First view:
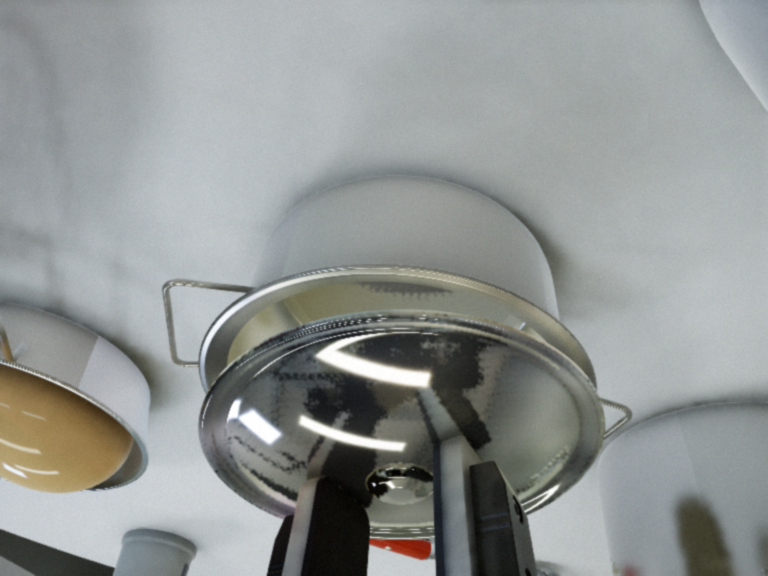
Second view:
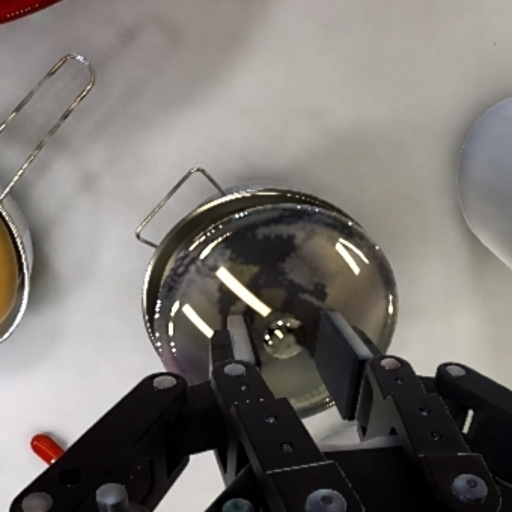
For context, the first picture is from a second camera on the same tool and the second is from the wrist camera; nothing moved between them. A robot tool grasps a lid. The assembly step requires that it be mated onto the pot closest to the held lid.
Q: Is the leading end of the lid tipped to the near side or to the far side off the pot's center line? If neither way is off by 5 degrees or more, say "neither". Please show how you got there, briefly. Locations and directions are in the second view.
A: Leading end at [280, 325]
10 mm back along its center line: [285, 340]
If it were straight, that would be at [282, 340]
The difference has a component of 0.2 px to the near side
At about 2.42 px/mm, that's 0.2 / 2.42 = 0.1 mm
Its tail end leans asin(0.1 / 10) = 1° that way, so its leading end points to the far side
Answer: neither

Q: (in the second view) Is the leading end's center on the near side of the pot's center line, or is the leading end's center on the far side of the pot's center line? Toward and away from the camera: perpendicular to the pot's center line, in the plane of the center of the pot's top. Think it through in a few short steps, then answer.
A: The second view: leading end at [280, 325], pot at [267, 310]
The first view: leading end at [400, 447], pot at [393, 402]
Let g be the gap along the axis, d the offset away from the second view's camera, and s the offset to the right in the second view
s ≈ 4.3 mm
In the second view it looks 6.0 mm out along the axis: 0.49 g + 0.87 d - 0.02 s = 6.0
In the first view it looks 10.2 mm out along the axis: 0.85 g + 0.4 d - 0.34 s = 10.2
Solving: g = 14.2 mm, d = -1.0 mm
Answer: Near side

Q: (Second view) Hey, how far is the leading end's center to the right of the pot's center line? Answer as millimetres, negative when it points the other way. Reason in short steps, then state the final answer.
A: Leading end at [280, 325], pot at [267, 310]
Gap along the axis ≈ 14.3 mm
Pushed straight on, it lands at [277, 307]
Its miss has a component of 11.1 px right
Scale that way ≈ 2.55 px/mm
Offset = 11.1 / 2.55 = 4.4 mm
Answer: 4.4

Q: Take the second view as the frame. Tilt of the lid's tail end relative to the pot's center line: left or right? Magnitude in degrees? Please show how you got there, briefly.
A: Leading end at [280, 325]
10 mm back along its center line: [285, 340]
If it were straight, that would be at [282, 340]
The difference has a component of 3.2 px right
At about 2.87 px/mm, that's 3.2 / 2.87 = 1.1 mm
Its tail end leans asin(1.1 / 10) = 6° that way, so its leading end points left
Answer: Right, 6 degrees
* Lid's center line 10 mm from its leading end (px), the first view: [401, 487]
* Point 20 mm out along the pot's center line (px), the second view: [270, 338]
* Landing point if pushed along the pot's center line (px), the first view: [404, 395]

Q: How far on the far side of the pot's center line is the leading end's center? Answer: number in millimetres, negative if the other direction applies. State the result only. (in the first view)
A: -3.6

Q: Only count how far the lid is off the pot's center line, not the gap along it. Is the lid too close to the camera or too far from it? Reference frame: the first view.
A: Too close

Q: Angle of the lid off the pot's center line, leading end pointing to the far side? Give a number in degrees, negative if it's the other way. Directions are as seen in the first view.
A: 4

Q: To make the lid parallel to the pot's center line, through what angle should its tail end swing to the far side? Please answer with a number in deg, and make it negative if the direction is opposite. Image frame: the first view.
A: 4
